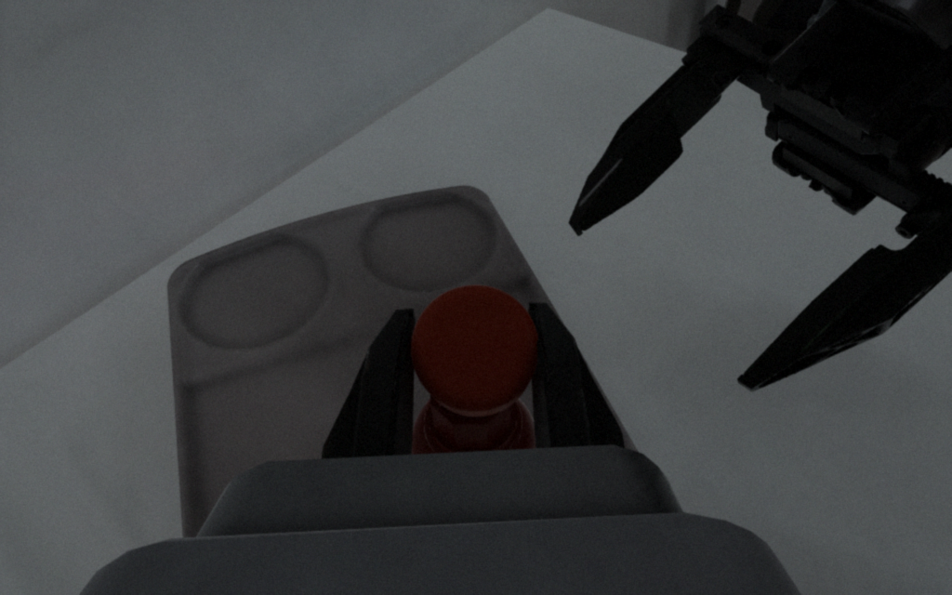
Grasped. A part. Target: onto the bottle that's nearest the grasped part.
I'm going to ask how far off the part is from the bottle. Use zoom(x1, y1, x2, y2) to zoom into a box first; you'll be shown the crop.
zoom(350, 240, 630, 520)
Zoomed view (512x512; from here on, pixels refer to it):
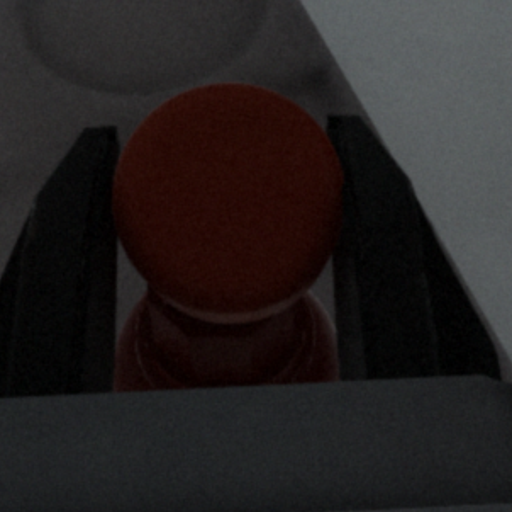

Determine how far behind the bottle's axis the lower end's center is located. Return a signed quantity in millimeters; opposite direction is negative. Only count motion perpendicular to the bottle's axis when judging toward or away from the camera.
-3

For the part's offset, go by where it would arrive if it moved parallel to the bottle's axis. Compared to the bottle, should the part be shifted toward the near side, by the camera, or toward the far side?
Toward the far side, 3 mm.

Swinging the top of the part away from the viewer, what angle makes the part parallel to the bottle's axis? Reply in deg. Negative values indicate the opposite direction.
+24

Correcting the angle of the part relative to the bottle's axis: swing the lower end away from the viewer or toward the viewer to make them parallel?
Toward

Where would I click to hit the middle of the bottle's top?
(221, 270)

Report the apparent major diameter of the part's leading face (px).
209 px

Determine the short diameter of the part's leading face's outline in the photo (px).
206 px

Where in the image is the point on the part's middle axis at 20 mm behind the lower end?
(228, 191)

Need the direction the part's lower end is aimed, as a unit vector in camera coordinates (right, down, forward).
[0.02, 0.26, 0.96]

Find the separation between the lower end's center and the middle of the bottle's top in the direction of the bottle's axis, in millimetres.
20 mm

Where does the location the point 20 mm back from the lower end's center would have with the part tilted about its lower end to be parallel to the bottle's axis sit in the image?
(226, 133)

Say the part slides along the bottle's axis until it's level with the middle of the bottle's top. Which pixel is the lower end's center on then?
(235, 285)

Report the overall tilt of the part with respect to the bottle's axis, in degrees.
24°
